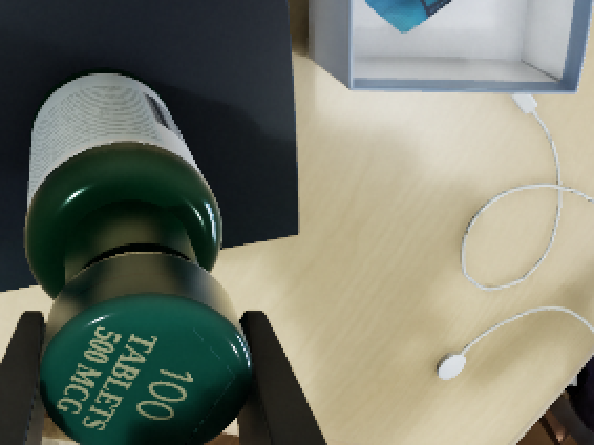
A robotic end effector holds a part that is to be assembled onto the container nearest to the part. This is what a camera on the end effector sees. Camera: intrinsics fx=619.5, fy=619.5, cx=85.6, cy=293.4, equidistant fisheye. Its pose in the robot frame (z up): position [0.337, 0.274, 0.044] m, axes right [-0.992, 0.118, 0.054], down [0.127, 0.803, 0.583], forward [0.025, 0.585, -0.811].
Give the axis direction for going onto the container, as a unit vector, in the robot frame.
[0.00, 0.00, -1.00]
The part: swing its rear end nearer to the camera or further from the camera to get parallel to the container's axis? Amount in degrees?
Further, 5°
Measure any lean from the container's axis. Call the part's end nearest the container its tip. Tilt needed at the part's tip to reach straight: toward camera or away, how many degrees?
Toward, 5°
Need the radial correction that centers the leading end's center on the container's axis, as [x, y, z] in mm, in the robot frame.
[-0.3, -0.3, 0.0]
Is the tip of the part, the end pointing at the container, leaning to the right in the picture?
Yes
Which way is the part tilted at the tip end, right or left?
Right
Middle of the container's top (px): (137, 303)
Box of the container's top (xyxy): [66, 242, 206, 356]
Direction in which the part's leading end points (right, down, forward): [0.03, -0.53, 0.85]
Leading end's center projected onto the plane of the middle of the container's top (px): (136, 305)
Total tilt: 6°
